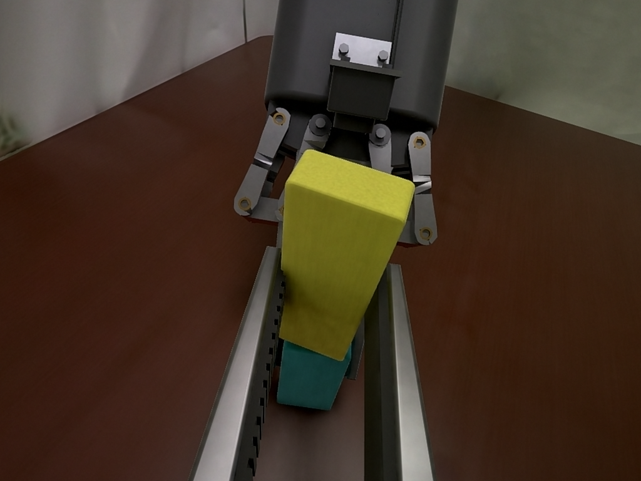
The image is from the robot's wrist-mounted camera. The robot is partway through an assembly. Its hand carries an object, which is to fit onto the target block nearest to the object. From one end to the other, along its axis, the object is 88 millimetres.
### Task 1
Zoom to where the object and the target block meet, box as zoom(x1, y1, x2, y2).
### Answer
zoom(130, 90, 500, 460)
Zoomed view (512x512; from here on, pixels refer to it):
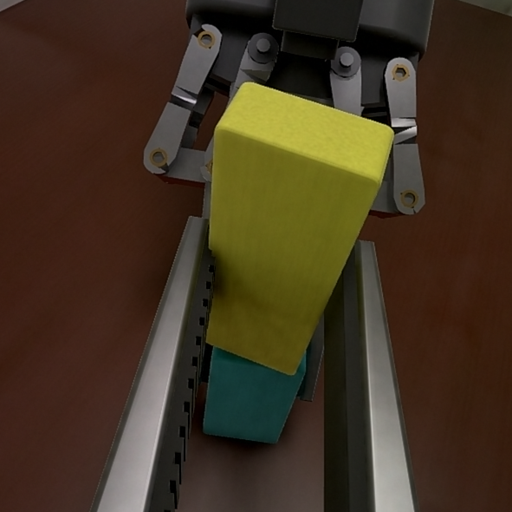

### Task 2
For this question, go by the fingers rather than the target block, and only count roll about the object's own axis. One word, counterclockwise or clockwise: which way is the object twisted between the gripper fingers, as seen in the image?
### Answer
clockwise

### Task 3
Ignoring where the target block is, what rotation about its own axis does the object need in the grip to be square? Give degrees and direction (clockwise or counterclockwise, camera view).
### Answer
14° counterclockwise

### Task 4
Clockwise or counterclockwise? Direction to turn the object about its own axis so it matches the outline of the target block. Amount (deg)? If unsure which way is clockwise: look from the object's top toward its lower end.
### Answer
14 deg counterclockwise

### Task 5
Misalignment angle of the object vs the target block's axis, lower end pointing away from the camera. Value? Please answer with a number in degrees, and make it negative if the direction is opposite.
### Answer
+6

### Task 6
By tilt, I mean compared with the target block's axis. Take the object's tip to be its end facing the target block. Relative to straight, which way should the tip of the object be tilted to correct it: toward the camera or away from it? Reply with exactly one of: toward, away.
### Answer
toward

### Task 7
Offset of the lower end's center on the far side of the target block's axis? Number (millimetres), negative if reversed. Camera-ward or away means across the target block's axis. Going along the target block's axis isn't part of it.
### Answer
-0.4
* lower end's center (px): x=255, y=340
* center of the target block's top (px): x=260, y=343
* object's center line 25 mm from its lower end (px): x=264, y=301
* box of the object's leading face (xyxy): [203, 305, 305, 377]
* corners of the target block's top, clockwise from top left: x=218, y=316, x=306, y=329, x=305, y=372, x=211, y=358
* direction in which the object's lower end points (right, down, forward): [-0.11, 0.60, 0.79]
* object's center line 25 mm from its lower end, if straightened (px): x=266, y=293
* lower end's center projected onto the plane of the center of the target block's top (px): x=254, y=343
